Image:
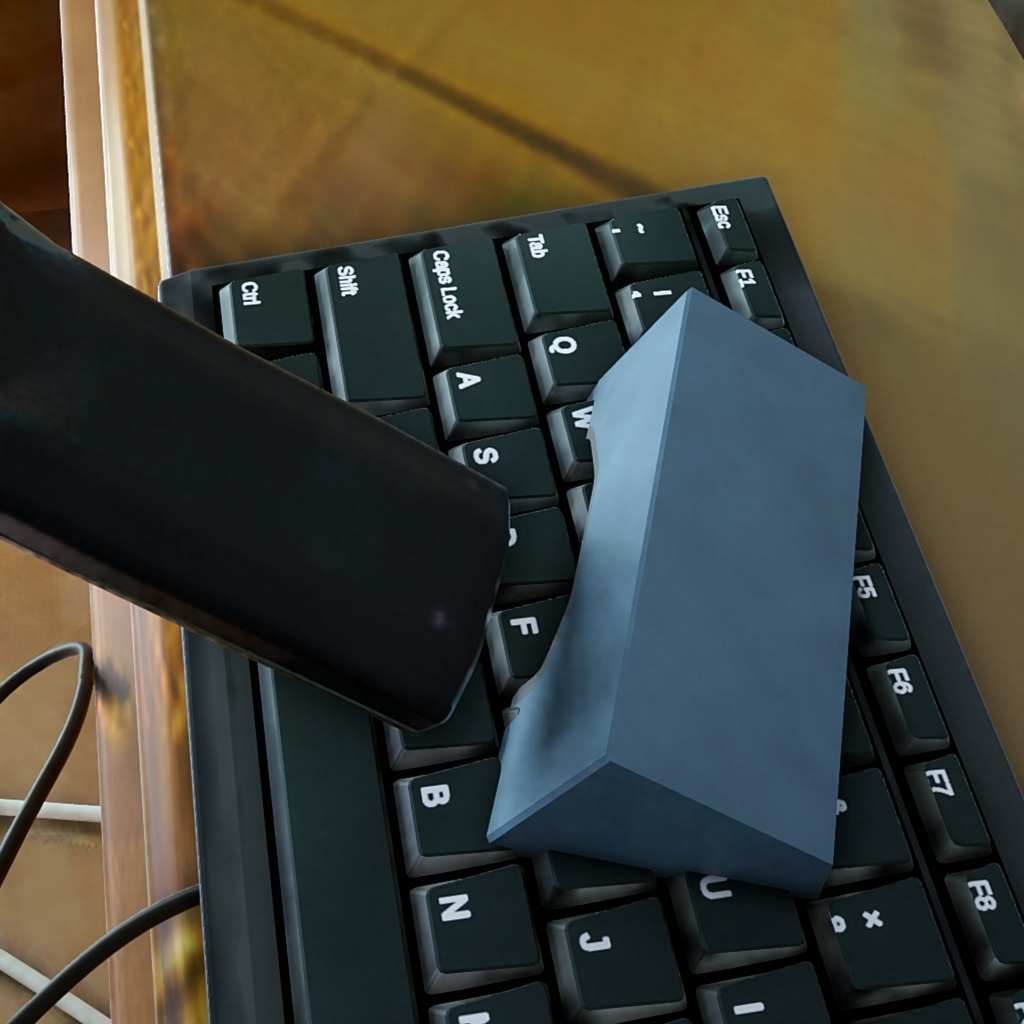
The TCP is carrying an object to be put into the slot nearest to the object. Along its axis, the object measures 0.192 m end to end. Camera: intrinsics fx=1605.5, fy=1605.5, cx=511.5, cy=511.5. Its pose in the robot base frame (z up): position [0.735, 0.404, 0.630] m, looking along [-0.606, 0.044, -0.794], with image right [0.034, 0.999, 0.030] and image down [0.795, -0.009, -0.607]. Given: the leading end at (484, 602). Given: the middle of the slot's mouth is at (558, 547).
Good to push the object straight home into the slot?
Not yet. Tilt the object's tail end 2 degrees toward the bottom of the picture and 3 degrees to the far side, pivoting on its leading end. Shift the object 14.0 mm toward the top of the picture and 16.1 mm to the far side. Then slide it straight in.

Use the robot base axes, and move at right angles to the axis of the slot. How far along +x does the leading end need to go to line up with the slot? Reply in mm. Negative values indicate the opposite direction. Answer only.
-20.7

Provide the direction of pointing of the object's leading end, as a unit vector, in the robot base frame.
[0.20, 0.83, -0.52]

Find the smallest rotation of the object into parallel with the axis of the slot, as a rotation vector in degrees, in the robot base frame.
[4, -1, 0]
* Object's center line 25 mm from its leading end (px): (355, 532)
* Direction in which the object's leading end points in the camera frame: [0.82, 0.47, 0.33]
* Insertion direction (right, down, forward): [0.85, 0.44, 0.28]
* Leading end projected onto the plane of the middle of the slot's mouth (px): (549, 634)
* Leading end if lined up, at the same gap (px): (497, 516)
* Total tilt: 4 degrees
